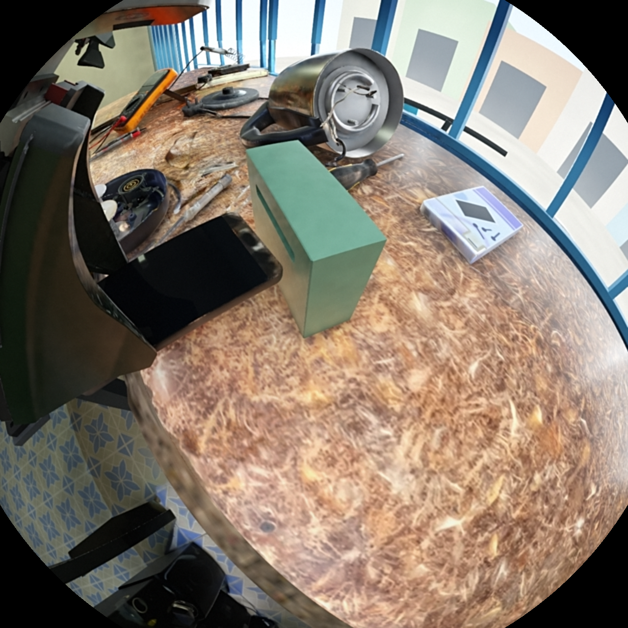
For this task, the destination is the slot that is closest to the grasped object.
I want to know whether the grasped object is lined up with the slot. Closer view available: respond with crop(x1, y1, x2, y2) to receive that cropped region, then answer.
crop(40, 40, 350, 350)
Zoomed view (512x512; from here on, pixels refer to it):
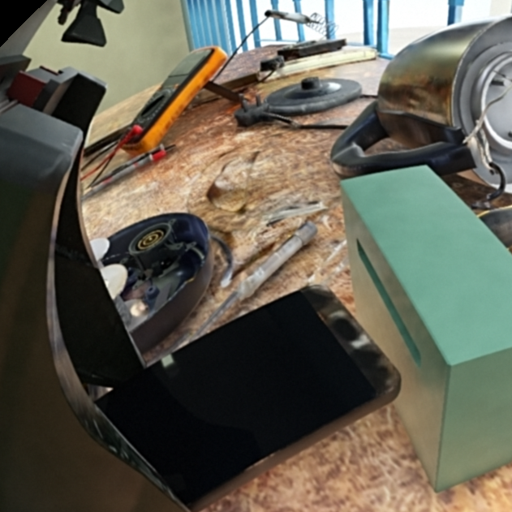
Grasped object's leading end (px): (361, 329)
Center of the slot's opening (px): (384, 294)
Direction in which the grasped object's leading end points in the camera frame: [0.80, -0.49, 0.36]
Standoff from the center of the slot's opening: 10 mm
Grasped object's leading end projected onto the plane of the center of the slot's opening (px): (385, 322)
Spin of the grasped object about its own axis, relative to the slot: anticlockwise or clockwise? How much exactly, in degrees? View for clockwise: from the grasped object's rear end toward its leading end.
Anticlockwise, 1 degree
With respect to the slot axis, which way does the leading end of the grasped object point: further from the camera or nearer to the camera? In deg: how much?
Further, 10 degrees
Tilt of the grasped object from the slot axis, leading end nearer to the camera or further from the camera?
Further
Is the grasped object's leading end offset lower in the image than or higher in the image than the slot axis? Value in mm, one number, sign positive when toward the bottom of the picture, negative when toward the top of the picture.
11
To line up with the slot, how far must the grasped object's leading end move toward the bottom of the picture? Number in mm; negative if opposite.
-11
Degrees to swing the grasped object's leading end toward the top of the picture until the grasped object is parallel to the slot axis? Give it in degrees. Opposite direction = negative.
-6
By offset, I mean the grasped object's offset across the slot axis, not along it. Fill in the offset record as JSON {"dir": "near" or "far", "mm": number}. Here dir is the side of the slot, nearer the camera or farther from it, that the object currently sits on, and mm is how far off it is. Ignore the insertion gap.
{"dir": "far", "mm": 11}
